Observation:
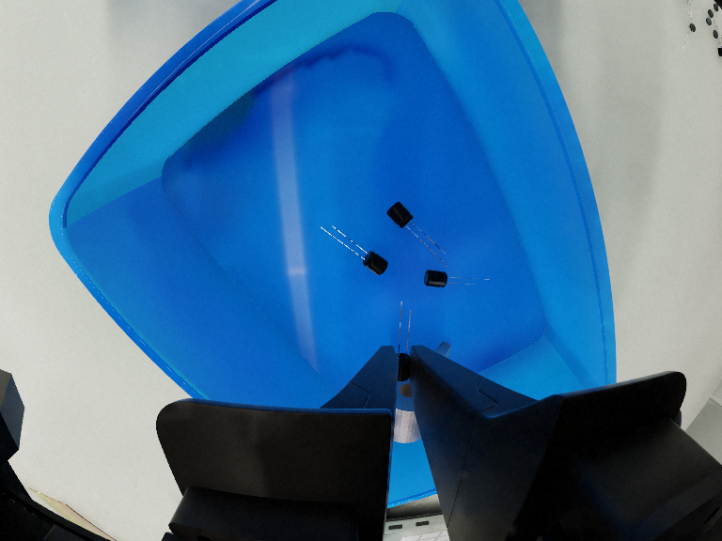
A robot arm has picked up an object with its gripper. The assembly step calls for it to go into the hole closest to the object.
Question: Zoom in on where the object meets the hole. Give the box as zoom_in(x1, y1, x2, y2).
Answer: zoom_in(300, 300, 470, 470)
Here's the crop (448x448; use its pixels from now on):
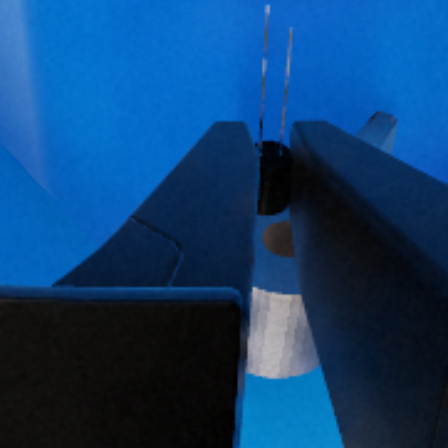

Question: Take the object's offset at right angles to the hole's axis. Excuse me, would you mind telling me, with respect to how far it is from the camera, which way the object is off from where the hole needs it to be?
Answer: Too near the camera

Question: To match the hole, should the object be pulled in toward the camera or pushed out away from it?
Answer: Pushed out

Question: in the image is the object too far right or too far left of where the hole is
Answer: too far left

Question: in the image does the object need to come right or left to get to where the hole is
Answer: right

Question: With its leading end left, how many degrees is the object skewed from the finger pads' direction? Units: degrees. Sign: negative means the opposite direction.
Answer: 0

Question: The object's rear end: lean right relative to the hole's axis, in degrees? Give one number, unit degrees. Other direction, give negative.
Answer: 0

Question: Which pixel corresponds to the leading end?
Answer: (265, 200)

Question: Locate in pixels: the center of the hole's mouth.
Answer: (287, 238)

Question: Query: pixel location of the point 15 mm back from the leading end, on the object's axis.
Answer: (274, 109)

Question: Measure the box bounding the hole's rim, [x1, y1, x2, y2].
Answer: [262, 220, 311, 257]

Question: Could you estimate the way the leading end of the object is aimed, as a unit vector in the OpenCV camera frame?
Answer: [0.00, 0.89, 0.46]

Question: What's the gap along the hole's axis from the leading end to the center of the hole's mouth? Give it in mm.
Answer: 16 mm

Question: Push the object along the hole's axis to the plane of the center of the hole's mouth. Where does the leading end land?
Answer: (256, 281)

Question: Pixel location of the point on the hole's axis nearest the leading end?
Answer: (298, 158)
